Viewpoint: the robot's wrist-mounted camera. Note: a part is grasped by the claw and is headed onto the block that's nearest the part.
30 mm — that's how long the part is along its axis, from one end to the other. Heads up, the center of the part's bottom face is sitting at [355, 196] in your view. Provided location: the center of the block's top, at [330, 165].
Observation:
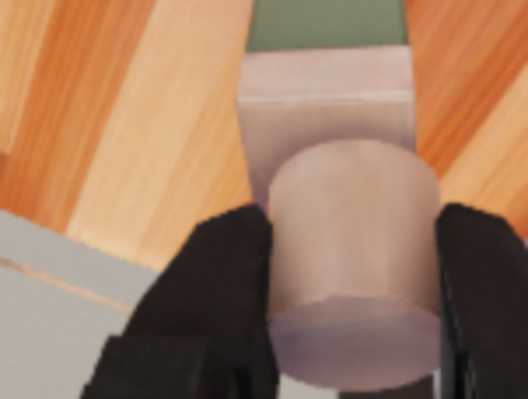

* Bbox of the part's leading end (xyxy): [269, 137, 440, 247]
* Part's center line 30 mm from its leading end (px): [357, 348]
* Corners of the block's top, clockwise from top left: [232, 102], [416, 94], [418, 219], [255, 225]
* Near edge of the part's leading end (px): [356, 136]
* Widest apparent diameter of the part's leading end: 170 px
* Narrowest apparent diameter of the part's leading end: 110 px
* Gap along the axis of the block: 5 mm
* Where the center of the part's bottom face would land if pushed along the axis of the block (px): [355, 178]
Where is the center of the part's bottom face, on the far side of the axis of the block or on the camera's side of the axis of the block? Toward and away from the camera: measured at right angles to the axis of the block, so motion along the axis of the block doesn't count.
Far side
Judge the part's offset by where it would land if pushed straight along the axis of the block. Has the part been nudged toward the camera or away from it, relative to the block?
Away from it
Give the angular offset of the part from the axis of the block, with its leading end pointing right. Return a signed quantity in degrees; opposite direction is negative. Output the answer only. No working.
0
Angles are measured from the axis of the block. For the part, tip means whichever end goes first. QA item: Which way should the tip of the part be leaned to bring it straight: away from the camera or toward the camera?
The tip should be leaned 4° away from the camera.
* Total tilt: 4°
